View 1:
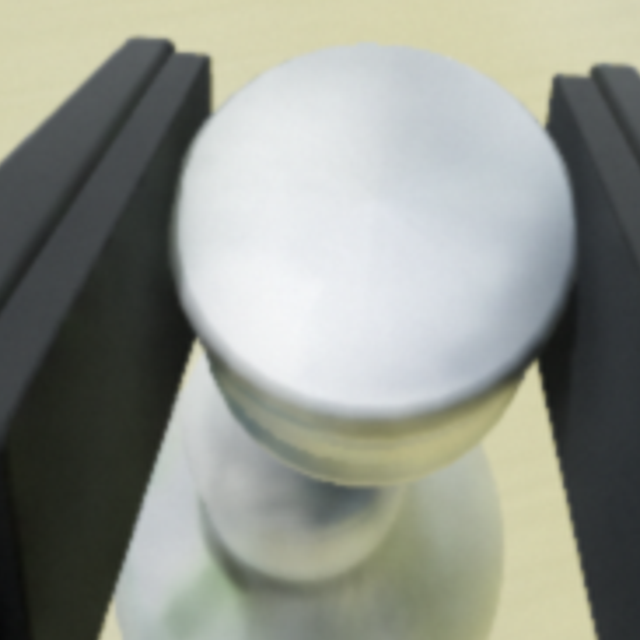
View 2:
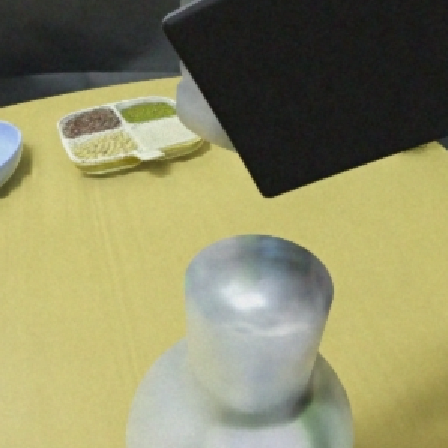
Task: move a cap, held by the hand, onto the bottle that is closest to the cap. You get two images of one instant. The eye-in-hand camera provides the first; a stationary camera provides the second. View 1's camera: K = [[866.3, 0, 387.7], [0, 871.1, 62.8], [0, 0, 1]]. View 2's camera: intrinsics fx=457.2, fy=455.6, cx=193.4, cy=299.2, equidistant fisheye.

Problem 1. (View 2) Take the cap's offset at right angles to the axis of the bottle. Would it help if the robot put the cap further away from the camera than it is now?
No
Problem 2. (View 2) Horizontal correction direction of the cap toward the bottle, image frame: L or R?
R
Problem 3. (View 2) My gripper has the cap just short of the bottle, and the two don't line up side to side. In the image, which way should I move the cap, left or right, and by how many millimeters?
Right, 0.8 mm
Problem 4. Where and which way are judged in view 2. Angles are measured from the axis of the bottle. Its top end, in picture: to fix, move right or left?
left
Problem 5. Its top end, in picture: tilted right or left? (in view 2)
right
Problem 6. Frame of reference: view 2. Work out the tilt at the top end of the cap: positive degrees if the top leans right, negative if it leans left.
+5°
